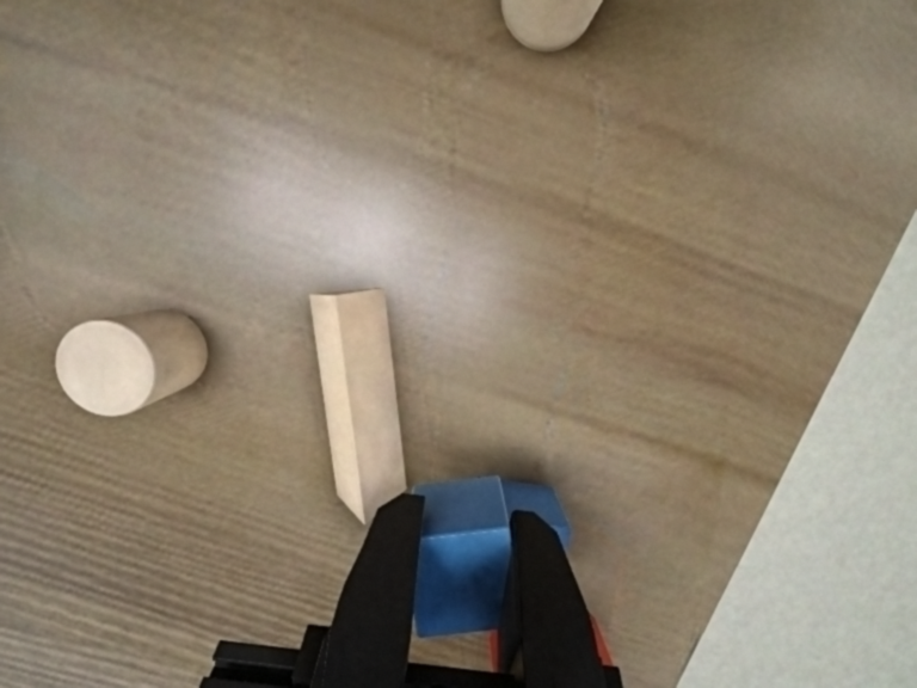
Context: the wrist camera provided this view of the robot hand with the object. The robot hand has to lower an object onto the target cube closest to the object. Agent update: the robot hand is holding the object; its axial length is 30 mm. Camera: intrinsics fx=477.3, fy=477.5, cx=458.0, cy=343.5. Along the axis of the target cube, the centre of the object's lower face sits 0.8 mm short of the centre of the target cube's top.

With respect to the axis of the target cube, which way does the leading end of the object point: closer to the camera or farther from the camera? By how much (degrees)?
0°
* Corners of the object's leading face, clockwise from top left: x=412, y=484, x=499, y=474, x=508, y=557, x=424, y=567
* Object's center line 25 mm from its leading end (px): x=462, y=572
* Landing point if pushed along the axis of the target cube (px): x=461, y=520

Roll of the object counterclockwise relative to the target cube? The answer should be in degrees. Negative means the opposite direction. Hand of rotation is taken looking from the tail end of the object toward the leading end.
16

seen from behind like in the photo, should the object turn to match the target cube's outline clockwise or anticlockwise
clockwise

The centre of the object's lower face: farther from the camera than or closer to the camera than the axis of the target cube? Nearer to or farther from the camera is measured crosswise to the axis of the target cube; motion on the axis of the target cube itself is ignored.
Closer

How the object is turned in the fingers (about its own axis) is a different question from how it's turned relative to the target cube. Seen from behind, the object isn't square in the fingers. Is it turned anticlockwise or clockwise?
anticlockwise
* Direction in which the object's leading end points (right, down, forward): [0.00, -0.17, 0.99]
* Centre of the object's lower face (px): x=461, y=521
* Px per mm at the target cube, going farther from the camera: 2.8
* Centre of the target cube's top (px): x=519, y=564
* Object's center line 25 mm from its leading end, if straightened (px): x=463, y=572
